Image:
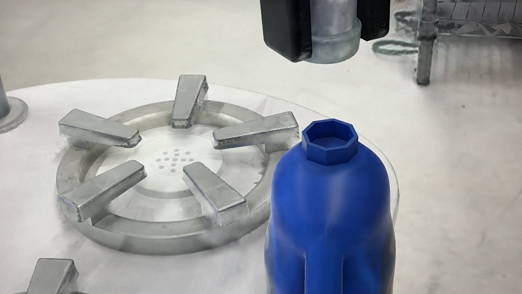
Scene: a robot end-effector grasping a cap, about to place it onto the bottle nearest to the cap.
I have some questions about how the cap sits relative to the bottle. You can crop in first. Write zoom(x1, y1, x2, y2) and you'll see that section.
zoom(190, 0, 450, 260)
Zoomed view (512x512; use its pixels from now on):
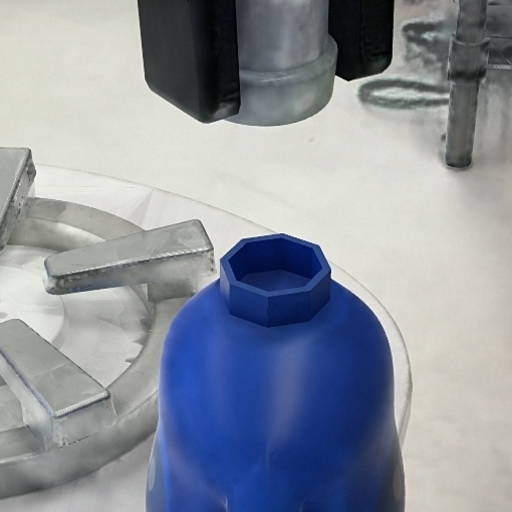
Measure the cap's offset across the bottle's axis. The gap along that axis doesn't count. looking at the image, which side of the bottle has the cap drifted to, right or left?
left
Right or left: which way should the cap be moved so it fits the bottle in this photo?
right
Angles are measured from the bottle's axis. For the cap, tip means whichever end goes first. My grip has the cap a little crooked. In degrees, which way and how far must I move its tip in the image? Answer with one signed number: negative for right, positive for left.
-4°
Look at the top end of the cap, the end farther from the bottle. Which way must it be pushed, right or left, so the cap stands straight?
Left
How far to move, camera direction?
5 mm toward the camera.
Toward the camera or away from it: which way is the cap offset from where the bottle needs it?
Away
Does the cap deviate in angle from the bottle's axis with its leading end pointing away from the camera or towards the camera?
away
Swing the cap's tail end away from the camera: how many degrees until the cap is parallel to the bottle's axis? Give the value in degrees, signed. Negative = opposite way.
+5
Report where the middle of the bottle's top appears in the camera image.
(275, 263)
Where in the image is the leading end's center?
(258, 87)
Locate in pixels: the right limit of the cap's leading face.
(332, 91)
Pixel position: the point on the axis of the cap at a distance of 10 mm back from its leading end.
(263, 35)
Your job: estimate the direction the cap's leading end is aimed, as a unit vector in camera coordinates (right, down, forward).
[-0.02, 0.76, 0.65]
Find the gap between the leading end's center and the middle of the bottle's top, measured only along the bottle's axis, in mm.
32
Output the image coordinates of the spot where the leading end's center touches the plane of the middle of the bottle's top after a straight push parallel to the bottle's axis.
(258, 247)
